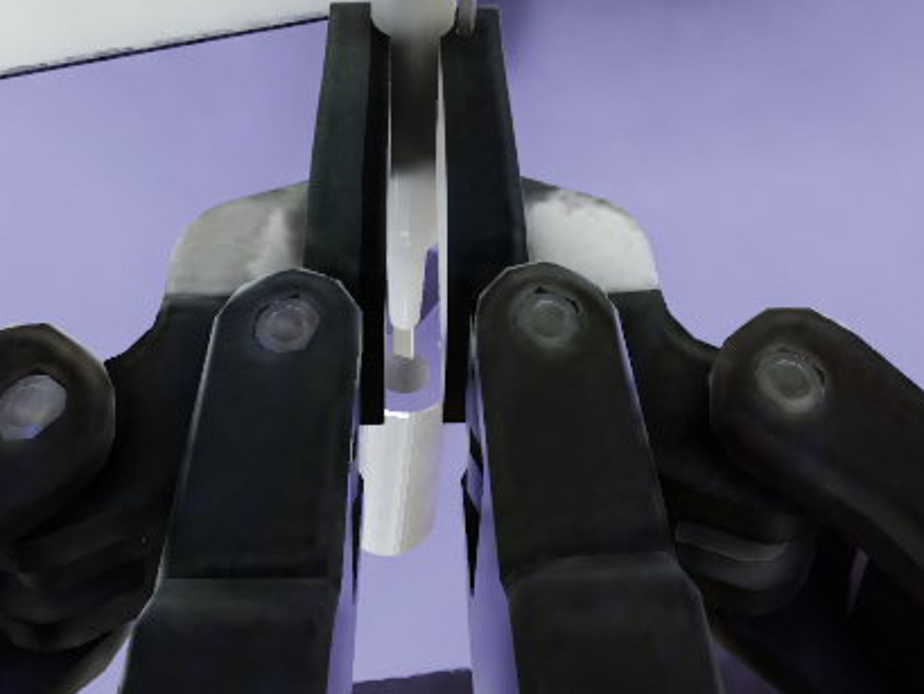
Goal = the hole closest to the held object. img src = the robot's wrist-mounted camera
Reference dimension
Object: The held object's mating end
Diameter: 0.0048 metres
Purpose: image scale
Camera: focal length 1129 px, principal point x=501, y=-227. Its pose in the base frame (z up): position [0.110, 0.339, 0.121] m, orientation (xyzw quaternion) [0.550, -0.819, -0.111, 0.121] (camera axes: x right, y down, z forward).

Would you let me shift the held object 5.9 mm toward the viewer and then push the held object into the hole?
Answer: No. That move goes the wrong way. Tilt the held object's rear end 3° to the right and 11° away from the viewer, pivoting on its leading end. Move the held object 5.9 mm away from the viewer. Then push it straight in.
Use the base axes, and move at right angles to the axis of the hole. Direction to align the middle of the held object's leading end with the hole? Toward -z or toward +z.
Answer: -z
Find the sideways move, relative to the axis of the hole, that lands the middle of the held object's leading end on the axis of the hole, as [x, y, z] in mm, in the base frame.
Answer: [-0.3, -0.6, -5.8]
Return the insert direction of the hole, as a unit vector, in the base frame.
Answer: [-0.88, 0.47, 0.00]
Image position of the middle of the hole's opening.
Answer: x=403, y=371
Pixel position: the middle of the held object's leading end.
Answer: x=403, y=353
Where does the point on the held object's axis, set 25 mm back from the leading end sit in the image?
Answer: x=407, y=228
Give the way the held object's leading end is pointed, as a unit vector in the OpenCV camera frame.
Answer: [-0.06, 0.88, 0.48]
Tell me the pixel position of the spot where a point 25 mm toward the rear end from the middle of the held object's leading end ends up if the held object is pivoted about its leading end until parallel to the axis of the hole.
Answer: x=420, y=202
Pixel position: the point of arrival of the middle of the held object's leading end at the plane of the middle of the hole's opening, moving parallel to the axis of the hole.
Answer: x=398, y=405
